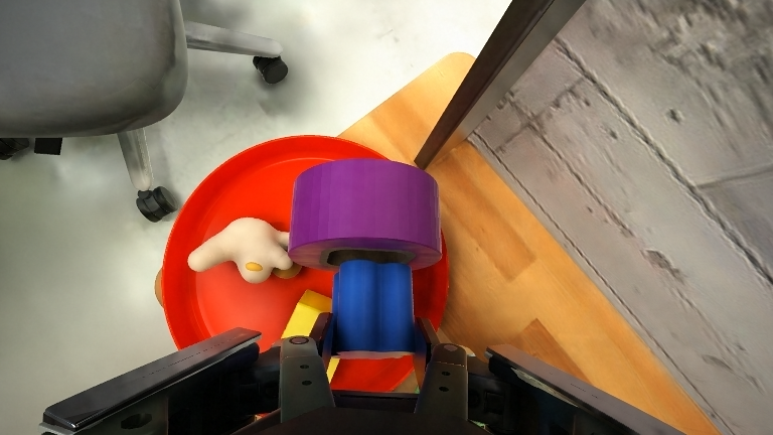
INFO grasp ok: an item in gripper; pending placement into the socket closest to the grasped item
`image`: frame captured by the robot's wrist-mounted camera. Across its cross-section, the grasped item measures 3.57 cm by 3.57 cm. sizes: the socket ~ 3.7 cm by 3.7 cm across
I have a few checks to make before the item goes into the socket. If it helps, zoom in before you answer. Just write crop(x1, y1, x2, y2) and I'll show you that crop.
crop(290, 250, 440, 400)
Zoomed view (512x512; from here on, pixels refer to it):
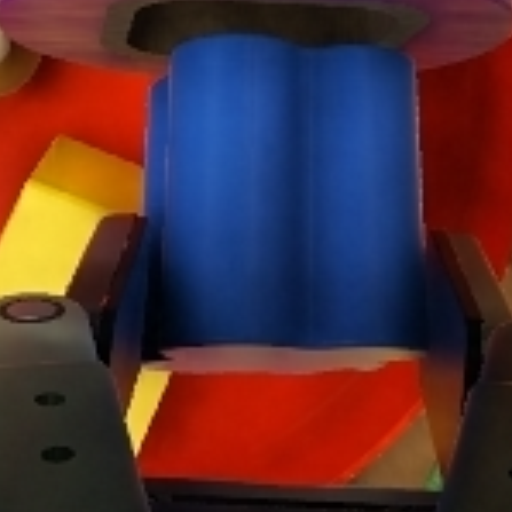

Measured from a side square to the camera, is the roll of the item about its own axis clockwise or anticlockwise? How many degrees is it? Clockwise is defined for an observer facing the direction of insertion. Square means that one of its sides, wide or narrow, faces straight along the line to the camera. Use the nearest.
Clockwise, 16.1 degrees

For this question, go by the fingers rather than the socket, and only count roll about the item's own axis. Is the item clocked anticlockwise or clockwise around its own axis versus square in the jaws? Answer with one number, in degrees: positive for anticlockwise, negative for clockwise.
-15.0

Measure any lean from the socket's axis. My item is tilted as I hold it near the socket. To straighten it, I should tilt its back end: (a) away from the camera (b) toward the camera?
a

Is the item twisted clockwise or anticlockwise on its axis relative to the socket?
Clockwise

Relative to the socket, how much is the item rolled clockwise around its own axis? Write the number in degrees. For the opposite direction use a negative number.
5.6
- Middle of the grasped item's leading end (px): (278, 76)
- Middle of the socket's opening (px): (258, 33)
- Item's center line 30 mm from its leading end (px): (278, 285)
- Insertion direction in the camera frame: [0.00, -0.94, 0.33]
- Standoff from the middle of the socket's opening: 5 mm
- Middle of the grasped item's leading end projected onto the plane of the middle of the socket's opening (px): (279, 43)
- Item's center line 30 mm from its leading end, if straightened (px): (276, 288)
